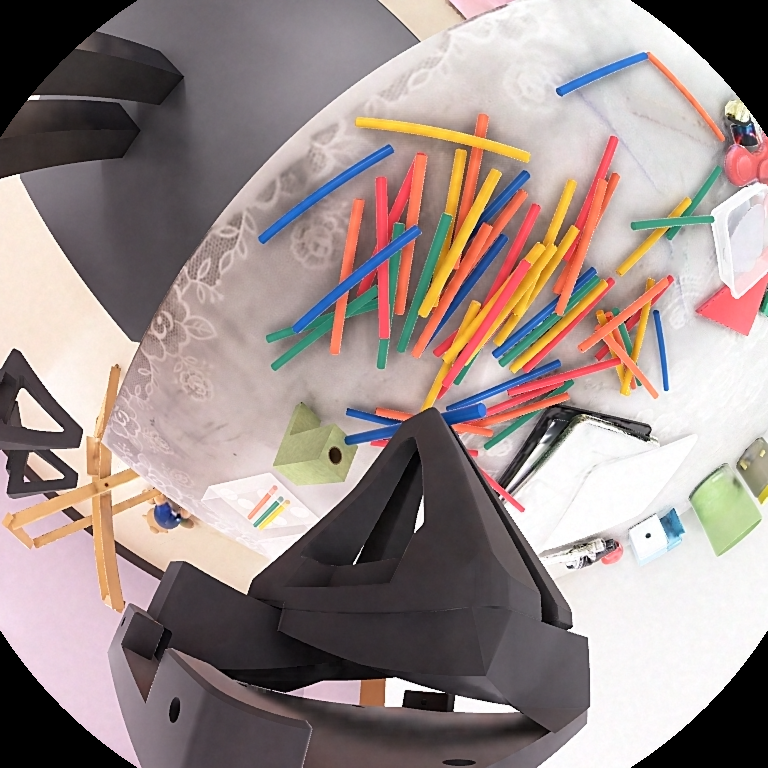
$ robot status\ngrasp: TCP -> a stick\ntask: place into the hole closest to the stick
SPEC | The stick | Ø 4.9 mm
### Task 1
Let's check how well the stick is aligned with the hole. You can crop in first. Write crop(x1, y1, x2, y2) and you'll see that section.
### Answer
crop(320, 420, 420, 520)
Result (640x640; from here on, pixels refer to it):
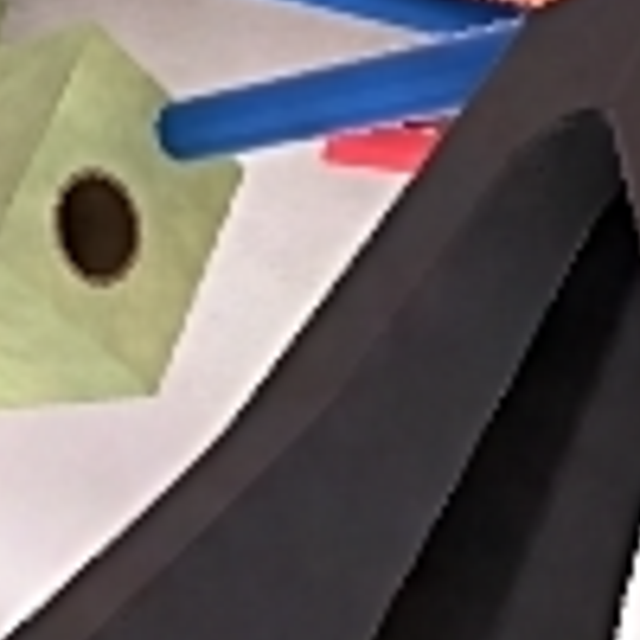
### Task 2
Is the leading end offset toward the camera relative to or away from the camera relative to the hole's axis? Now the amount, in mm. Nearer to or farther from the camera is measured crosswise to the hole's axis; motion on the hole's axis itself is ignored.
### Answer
away, 9.9 mm
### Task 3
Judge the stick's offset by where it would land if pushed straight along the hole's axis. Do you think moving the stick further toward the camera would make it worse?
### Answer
No
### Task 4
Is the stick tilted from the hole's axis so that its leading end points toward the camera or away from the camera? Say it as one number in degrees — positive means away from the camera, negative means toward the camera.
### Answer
12
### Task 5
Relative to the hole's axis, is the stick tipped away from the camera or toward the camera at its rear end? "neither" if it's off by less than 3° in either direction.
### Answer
toward
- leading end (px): (179, 132)
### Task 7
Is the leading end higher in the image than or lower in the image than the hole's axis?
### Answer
higher
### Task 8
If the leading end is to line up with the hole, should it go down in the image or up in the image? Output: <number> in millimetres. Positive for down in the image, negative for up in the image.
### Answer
5.7
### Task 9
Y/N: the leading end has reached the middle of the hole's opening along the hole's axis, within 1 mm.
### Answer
yes
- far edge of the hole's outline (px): (134, 219)
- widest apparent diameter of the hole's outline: 104 px
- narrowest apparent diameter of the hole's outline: 75 px
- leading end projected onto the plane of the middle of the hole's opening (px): (175, 133)
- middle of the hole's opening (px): (97, 227)
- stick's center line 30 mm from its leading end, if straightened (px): (501, 58)
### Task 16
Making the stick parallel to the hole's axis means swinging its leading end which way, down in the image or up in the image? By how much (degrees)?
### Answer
down, 1°
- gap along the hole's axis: 0.5 mm
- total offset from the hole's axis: 11.4 mm
